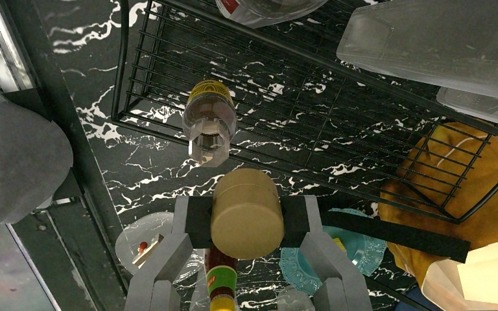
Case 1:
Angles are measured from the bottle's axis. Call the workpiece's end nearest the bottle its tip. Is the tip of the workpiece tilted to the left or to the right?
The tip is tilted to the right.
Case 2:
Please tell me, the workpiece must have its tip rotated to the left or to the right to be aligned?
To the left.
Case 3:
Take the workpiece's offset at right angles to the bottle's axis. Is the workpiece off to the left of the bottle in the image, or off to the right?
It's off to the right.
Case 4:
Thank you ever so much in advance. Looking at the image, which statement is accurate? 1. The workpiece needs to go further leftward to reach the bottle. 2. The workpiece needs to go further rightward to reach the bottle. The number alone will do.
1
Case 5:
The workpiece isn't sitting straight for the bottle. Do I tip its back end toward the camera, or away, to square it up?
Toward
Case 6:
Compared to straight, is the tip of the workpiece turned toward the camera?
Yes
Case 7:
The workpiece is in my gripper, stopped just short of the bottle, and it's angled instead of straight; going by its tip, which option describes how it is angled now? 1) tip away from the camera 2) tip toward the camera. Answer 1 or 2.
2
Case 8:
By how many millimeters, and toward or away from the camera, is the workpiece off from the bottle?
11.0 mm away from the camera.
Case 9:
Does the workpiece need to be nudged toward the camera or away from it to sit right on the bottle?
Toward it
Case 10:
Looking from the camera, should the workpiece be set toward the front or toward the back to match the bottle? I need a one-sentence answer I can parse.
It should be set toward the front.
